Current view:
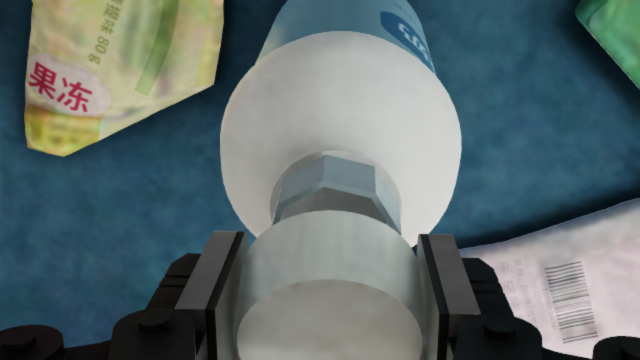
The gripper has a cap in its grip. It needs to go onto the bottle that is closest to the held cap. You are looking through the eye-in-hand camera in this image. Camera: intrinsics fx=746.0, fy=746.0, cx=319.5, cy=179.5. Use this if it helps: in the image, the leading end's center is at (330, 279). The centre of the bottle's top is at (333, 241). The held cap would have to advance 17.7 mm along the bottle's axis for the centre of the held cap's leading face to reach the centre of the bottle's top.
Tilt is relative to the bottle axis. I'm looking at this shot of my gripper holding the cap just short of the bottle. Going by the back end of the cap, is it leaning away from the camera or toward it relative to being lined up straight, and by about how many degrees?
Away from the camera, 10.7°

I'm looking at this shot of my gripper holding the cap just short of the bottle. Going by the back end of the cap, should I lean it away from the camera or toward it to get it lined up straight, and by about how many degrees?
Toward the camera, 10.7°

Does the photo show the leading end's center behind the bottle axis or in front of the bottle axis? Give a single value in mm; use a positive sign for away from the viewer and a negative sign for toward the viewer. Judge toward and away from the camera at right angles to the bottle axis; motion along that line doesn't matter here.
-1.7

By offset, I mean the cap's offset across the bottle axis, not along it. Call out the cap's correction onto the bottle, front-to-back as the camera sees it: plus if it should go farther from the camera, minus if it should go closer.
+1.7 mm

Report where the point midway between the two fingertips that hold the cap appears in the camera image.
(331, 287)

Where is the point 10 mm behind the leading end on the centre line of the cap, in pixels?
(330, 315)

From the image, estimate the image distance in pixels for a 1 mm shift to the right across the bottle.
4.4

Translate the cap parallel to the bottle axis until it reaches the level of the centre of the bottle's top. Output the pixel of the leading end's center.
(333, 234)

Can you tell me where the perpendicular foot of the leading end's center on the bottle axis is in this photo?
(330, 286)
